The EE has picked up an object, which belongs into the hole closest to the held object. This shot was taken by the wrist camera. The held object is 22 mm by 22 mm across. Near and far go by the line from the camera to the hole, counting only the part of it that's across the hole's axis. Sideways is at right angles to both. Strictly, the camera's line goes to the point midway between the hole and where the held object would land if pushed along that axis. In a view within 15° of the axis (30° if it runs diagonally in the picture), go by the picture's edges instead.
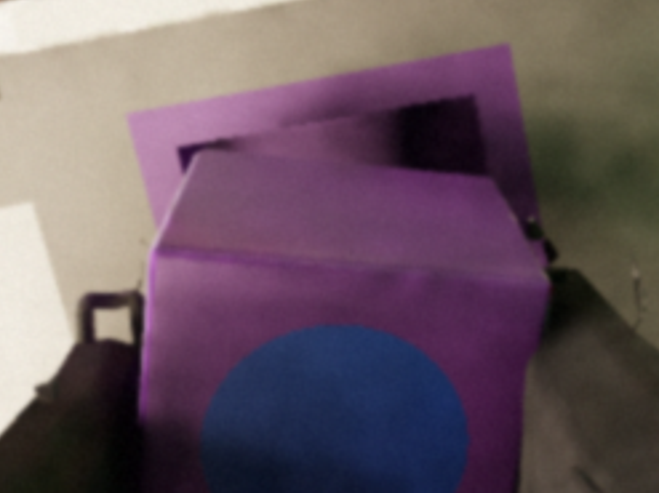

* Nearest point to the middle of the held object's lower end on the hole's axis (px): [335, 307]
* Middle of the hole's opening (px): [353, 265]
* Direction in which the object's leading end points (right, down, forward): [-0.09, -0.28, 0.96]
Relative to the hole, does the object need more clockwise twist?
No.
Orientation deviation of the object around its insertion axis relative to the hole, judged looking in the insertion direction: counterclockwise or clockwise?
clockwise
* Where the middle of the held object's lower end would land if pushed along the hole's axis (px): [351, 259]
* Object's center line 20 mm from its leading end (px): [335, 430]
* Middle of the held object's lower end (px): [333, 301]
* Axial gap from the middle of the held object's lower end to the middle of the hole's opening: 9.6 mm
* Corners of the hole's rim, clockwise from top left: [175, 145], [478, 96], [526, 380], [241, 417]
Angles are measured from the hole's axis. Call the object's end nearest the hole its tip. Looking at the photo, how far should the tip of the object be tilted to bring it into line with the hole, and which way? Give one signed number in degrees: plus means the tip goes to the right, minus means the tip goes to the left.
9°
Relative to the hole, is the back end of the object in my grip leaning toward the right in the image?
Yes
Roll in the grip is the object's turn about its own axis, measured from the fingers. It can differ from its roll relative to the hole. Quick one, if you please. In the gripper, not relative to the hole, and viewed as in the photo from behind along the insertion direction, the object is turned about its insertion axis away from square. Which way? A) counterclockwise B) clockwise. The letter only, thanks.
B
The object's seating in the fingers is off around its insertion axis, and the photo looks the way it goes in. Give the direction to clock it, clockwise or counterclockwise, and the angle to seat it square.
counterclockwise, 9°
